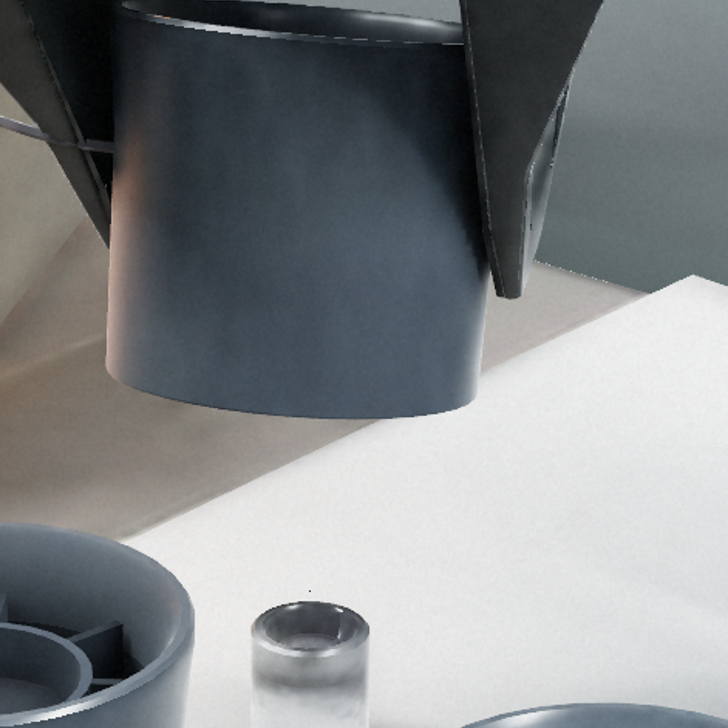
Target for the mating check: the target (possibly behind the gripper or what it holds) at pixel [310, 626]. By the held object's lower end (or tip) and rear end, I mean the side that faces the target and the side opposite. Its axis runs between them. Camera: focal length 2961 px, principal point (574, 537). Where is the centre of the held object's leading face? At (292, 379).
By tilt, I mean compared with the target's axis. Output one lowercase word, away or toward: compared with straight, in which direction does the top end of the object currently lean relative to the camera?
away
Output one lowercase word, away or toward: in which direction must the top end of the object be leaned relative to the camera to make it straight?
toward
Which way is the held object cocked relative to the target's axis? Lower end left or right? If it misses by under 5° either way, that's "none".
none
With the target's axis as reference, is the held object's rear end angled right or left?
right
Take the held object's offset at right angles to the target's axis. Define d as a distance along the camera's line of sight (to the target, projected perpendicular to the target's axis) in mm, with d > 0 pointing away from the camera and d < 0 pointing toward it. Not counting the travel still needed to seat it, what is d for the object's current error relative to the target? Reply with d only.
-7.5
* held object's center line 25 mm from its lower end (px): (305, 203)
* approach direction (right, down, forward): [-0.04, 0.90, 0.43]
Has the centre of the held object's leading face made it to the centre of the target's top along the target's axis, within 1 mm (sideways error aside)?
no
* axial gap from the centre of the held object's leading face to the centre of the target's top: 42.9 mm
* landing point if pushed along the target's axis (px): (291, 649)
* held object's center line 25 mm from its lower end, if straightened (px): (293, 210)
